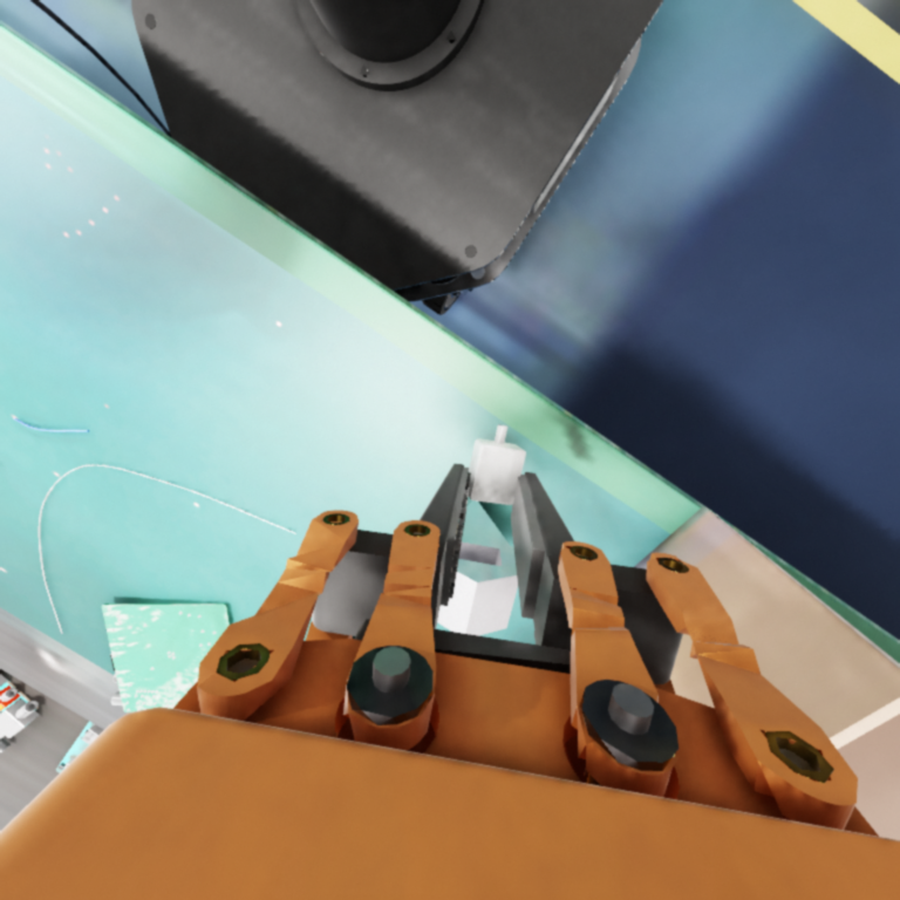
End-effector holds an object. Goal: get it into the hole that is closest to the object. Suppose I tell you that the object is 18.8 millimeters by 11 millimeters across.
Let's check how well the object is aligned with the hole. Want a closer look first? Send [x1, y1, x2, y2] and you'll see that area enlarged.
[350, 360, 590, 600]
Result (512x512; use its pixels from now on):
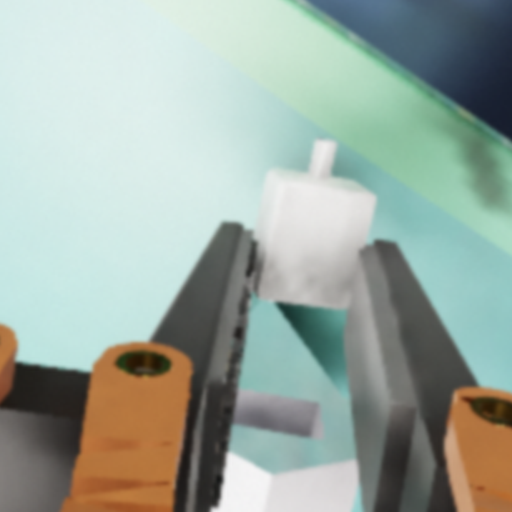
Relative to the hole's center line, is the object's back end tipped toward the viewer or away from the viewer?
away
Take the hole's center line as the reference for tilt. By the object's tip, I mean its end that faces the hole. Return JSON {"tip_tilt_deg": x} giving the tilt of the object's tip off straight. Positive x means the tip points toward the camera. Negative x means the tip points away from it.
{"tip_tilt_deg": 5}
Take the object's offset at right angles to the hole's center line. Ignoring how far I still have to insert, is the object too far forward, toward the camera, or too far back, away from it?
It's too far forward.
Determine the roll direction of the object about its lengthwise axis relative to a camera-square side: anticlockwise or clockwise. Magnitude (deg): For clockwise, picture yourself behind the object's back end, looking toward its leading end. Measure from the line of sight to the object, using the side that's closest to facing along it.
anticlockwise, 20°
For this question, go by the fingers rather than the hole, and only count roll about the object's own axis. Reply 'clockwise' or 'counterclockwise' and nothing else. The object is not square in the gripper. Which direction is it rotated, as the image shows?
counterclockwise
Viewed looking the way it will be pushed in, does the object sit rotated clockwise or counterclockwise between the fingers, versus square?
counterclockwise
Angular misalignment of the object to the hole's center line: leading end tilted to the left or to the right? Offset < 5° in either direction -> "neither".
neither
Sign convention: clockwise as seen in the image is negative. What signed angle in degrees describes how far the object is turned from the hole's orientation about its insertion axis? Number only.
13
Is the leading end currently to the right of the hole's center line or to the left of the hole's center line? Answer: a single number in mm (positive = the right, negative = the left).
-0.2
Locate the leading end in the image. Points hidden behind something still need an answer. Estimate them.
(295, 295)
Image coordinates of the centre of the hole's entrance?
(270, 411)
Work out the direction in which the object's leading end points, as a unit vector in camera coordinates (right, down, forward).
[-0.20, 0.96, 0.22]
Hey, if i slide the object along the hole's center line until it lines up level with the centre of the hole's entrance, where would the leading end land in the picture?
(267, 419)
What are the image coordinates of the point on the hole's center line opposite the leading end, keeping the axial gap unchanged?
(297, 290)
